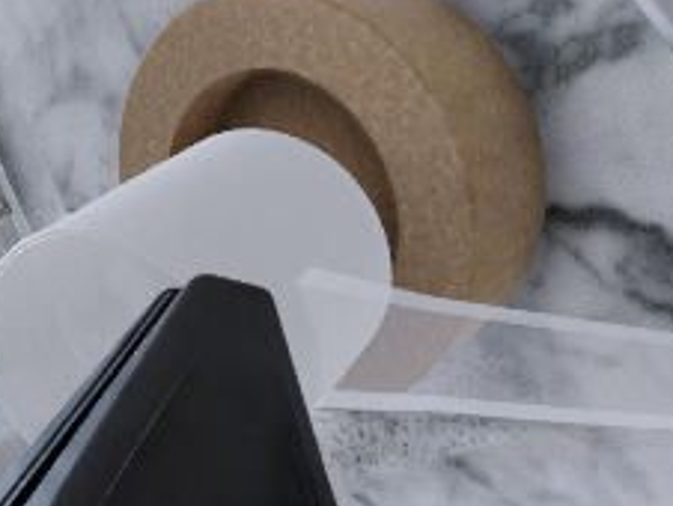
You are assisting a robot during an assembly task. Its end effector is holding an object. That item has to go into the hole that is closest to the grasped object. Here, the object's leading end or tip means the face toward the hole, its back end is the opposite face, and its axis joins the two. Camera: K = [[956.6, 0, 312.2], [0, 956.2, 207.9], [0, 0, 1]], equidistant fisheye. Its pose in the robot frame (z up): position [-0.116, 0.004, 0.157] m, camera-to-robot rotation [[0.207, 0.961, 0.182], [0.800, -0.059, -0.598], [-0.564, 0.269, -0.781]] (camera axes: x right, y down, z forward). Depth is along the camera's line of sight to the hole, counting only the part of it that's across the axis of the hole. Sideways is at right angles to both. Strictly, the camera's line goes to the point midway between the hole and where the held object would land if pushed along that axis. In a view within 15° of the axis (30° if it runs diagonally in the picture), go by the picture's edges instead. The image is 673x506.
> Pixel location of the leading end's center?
[275, 249]

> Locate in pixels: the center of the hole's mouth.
[273, 209]

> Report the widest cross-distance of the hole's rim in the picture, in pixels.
283

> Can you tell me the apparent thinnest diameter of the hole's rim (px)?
218

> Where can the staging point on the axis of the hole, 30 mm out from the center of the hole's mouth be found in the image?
[156, 262]

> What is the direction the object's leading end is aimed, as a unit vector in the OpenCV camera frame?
[0.43, -0.35, 0.83]

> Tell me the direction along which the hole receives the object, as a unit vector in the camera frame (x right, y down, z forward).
[0.56, -0.27, 0.78]

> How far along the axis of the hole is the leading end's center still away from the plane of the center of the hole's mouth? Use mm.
5.4 mm

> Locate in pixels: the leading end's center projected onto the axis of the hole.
[254, 217]

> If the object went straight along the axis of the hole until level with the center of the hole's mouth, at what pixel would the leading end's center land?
[293, 240]

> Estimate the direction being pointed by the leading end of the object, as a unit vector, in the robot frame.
[-0.09, -0.14, -0.99]

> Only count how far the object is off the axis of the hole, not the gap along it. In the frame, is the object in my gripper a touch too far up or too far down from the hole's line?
down

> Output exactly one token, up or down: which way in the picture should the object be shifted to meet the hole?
up

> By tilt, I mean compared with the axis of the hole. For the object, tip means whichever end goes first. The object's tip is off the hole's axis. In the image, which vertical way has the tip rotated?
Up

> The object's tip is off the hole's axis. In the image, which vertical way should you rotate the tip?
Down

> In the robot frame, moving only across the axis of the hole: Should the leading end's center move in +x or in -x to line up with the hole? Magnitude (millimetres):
5.9 mm -x

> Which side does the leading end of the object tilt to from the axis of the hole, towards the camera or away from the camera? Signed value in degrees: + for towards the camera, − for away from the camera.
-5.9

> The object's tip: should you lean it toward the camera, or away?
toward

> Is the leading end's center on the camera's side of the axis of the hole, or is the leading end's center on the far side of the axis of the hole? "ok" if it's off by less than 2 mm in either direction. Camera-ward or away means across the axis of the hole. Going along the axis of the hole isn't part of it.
ok

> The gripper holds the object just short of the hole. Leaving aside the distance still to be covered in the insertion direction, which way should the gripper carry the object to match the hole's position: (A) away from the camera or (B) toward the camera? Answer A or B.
A

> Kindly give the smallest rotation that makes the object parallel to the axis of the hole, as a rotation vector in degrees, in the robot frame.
[8, -5, 0]

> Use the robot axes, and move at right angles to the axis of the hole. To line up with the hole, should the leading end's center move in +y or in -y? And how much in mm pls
3.0 mm -y

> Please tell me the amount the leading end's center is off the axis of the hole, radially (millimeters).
6.6
